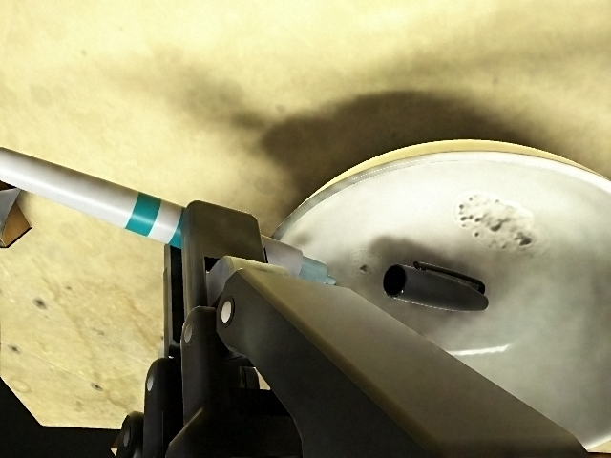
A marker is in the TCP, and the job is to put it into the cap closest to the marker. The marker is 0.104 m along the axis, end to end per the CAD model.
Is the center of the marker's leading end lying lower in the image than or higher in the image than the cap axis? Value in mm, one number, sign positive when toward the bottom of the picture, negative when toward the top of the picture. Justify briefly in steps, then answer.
Leading end at (335,281), cap at (394,280)
Gap along the axis ≈ 23.3 mm
Pushed straight in, it lands at (386,293)
Its miss has a component of 14.9 px toward the bottom of the picture
Scale that way ≈ 2.79 px/mm
Offset = 14.9 / 2.79 = 5.3 mm
Answer: 5.3
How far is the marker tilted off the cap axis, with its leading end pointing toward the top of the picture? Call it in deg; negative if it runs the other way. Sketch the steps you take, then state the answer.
Leading end at (335,281)
50 mm back along its center line: (194,232)
If it were straight, that would be at (194,249)
The difference has a component of 16.5 px toward the top of the picture
At about 3.51 px/mm, that's 16.5 / 3.51 = 4.7 mm
Its tail end leans asin(4.7 / 50) = 5° that way, so its leading end points toward the bottom of the picture
Answer: -5
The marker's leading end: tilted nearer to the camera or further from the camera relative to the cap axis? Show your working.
If it were straight, the marker would be seen about 54° from end-on
It's seen about 60° from end-on
Its tail end leans 60 - 54 = 6° further from the camera, so its leading end points nearer to the camera
Answer: Nearer
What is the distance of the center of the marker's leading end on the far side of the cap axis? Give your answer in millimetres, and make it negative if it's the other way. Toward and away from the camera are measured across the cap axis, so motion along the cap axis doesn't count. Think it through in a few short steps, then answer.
Leading end at (335,281), cap at (394,280)
Gap along the axis ≈ 23.3 mm
Pushed straight in, it lands at (386,293)
Its miss has a component of 4.8 px further from the camera
Scale that way ≈ 1.92 px/mm
Offset = 4.8 / 1.92 = 2.5 mm
Answer: 2.5
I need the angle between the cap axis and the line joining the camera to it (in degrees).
47°
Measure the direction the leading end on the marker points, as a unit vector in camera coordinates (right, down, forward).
[0.85, 0.33, 0.41]
